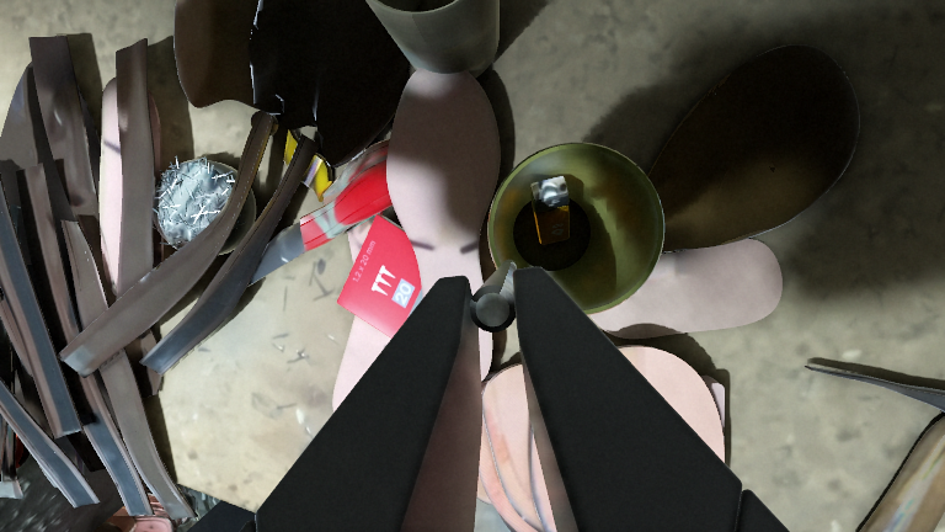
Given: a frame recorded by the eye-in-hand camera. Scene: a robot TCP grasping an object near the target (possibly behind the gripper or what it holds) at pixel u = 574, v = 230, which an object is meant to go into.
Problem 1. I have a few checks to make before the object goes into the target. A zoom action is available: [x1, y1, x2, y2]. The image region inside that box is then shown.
[320, 42, 810, 532]
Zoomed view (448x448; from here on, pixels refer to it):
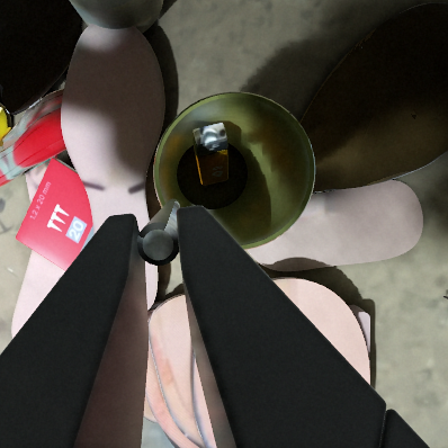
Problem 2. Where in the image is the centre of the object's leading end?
(173, 205)
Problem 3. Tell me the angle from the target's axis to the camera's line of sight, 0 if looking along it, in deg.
8 deg
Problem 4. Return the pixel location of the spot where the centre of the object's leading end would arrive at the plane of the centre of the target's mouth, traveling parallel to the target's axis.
(173, 205)
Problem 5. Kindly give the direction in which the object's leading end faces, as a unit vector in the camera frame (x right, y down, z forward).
[0.10, -0.04, 0.99]
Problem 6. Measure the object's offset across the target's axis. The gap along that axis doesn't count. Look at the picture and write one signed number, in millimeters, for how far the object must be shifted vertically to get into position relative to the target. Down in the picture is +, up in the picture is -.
-15.3 mm
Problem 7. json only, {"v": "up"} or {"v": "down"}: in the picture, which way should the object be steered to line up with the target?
{"v": "up"}
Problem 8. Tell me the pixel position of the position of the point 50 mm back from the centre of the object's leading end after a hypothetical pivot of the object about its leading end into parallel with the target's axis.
(171, 214)
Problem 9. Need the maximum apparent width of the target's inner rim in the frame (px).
154 px
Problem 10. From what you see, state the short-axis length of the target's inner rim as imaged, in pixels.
150 px
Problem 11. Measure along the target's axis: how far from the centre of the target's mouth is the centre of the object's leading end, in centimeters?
Can't tell exactly from nearly end-on: probably 0.00 to 0.70 cm. A look from the side would settle it.
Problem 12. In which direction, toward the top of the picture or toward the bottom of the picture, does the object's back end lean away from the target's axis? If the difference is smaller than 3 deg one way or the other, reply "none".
none
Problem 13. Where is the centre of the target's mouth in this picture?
(233, 172)
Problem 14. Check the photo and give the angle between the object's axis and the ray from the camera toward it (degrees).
2 deg
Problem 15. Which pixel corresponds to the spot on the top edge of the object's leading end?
(173, 198)
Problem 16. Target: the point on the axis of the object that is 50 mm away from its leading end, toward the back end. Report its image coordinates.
(171, 211)
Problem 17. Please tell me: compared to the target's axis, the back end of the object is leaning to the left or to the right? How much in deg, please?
0 deg
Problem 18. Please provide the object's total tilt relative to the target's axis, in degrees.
1 deg
